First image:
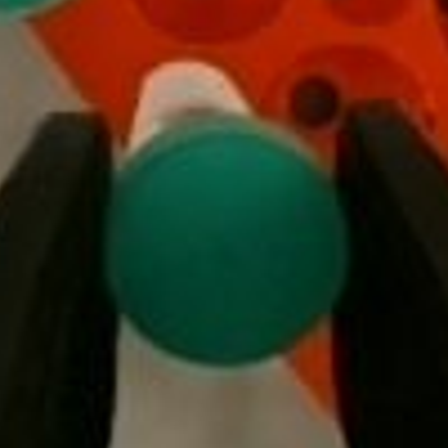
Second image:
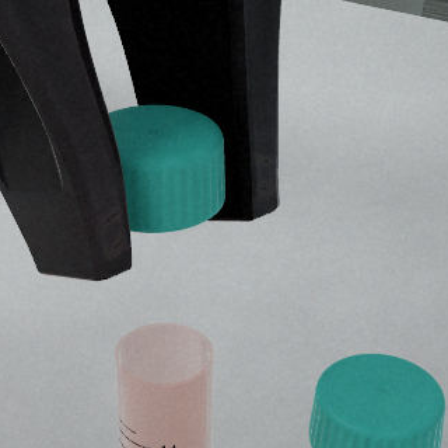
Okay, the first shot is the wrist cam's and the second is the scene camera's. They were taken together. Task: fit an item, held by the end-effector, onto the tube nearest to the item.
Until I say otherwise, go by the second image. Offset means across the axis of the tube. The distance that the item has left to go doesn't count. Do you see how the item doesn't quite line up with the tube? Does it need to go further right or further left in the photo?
It needs to go further right.
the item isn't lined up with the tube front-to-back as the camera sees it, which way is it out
forward, toward the camera
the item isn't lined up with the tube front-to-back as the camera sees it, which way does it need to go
back, away from the camera
